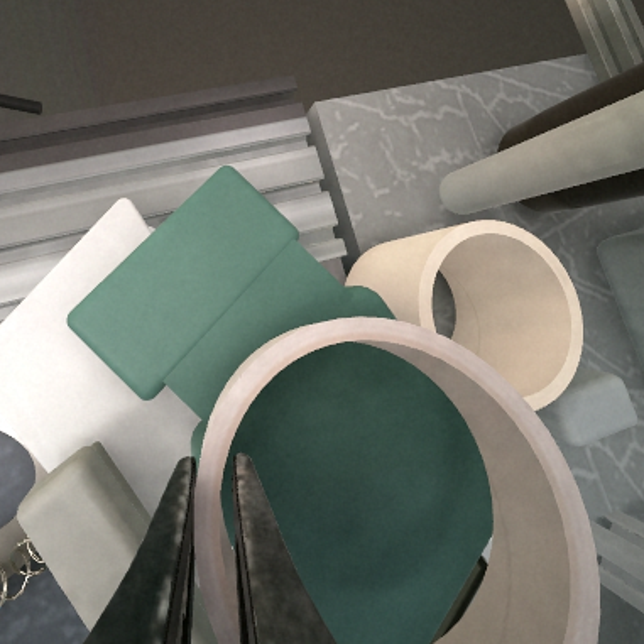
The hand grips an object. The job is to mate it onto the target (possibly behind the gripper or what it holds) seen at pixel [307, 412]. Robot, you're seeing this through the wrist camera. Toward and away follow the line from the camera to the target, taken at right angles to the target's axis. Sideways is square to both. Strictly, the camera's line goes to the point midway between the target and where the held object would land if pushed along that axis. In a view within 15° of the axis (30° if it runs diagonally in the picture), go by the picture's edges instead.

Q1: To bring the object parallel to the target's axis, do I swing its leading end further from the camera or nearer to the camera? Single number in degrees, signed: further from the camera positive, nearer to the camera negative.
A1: -11.3
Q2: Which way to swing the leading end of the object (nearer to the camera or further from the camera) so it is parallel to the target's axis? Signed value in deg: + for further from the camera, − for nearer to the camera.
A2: -11.3
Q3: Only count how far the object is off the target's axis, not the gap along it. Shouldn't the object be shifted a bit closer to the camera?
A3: Yes
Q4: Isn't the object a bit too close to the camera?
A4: No
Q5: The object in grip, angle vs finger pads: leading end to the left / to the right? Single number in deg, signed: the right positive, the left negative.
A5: 0.0
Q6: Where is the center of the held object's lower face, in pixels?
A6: (353, 481)
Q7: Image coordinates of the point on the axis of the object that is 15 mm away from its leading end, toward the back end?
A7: (376, 505)
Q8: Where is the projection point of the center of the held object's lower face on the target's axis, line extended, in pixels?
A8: (323, 427)
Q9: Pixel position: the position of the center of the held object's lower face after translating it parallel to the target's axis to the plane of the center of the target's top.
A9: (333, 458)
